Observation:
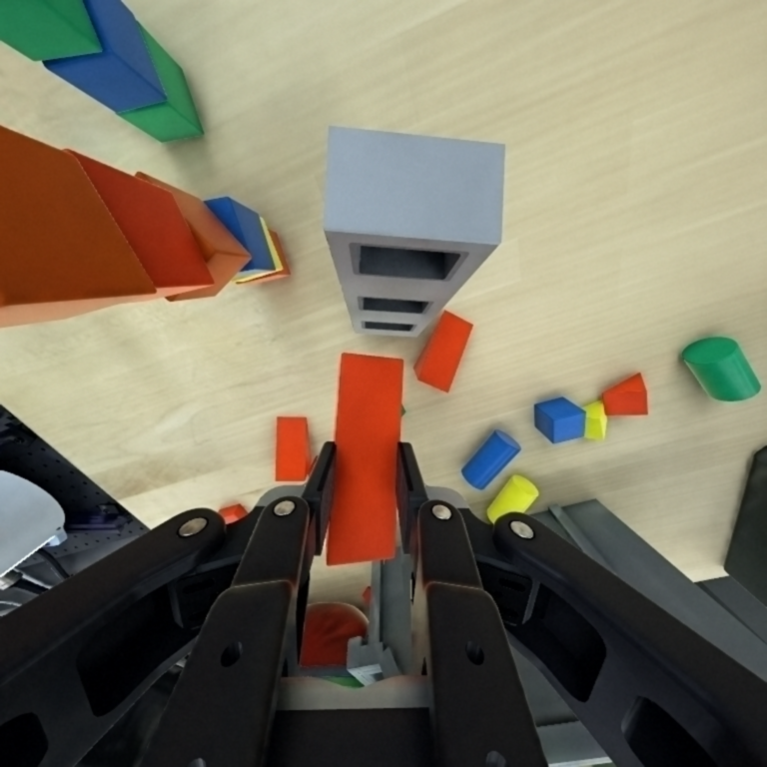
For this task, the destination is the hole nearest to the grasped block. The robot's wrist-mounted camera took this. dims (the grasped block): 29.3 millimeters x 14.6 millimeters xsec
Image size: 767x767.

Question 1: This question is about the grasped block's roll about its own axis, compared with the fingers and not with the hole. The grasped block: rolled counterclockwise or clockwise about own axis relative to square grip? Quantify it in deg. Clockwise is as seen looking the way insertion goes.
clockwise, 12°

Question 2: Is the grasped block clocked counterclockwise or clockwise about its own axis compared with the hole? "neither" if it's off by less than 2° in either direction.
clockwise

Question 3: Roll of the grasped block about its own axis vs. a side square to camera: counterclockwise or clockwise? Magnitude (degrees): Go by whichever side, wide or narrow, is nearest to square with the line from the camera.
clockwise, 11°

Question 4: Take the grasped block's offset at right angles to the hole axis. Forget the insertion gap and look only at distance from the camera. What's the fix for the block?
Move it away from the camera.

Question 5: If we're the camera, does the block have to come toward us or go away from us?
away from us

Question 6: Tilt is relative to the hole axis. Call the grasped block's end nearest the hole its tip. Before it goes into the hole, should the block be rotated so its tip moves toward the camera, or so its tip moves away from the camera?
It should be rotated so its tip moves toward the camera.

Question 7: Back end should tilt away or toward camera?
away

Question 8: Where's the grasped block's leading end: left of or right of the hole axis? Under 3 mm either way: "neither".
left
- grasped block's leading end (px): (370, 358)
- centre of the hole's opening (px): (394, 306)
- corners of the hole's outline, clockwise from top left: (361, 297), (429, 301), (421, 313), (363, 309)
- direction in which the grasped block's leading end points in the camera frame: [0.05, -0.99, 0.10]
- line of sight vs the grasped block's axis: 78°

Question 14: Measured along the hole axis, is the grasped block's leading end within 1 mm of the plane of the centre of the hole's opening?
no
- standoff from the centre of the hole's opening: 27.2 mm
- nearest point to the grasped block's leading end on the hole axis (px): (391, 360)
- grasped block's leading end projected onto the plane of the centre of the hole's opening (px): (373, 302)
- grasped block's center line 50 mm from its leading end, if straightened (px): (365, 462)
